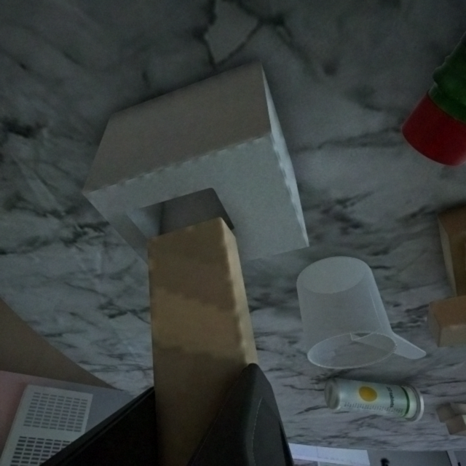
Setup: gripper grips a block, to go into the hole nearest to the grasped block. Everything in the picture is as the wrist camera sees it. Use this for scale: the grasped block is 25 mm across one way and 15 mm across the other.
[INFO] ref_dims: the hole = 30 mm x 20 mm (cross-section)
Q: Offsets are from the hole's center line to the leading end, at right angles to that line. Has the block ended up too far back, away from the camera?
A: Yes
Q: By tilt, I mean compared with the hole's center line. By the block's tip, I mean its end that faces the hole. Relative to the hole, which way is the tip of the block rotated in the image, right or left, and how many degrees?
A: Left, 10 degrees
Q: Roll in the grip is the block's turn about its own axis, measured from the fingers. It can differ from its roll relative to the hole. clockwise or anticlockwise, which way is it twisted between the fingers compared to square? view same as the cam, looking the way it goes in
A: clockwise
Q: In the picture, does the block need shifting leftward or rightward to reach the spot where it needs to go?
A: It needs shifting leftward.
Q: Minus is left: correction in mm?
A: -3.8 mm
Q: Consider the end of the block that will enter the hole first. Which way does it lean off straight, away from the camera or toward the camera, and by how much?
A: Toward the camera, 11°
